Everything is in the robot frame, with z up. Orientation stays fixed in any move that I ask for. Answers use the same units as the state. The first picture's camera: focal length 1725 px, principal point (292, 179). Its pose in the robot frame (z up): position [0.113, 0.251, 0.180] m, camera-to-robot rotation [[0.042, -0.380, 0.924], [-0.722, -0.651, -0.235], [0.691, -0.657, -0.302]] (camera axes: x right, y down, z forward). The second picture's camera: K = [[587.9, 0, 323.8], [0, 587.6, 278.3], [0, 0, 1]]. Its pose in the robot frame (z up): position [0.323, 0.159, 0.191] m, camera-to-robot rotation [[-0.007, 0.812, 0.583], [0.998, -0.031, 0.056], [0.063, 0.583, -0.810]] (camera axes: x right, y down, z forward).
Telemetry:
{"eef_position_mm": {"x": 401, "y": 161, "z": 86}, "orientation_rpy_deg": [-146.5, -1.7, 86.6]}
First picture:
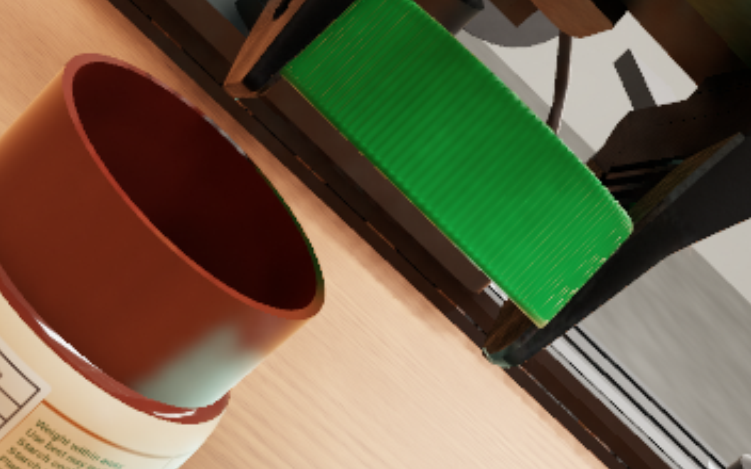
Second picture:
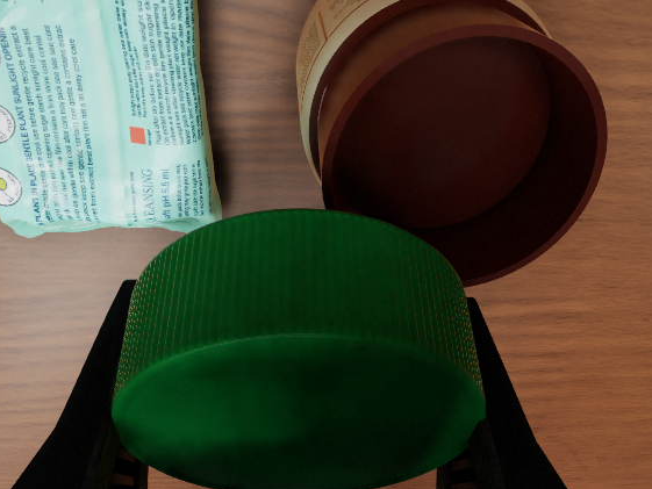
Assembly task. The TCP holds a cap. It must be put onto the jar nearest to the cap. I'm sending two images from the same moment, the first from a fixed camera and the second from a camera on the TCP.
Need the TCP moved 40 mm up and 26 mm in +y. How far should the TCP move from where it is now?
{"x": 0, "y": 26, "z": 40}

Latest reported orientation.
[-146.5, -1.7, 86.6]
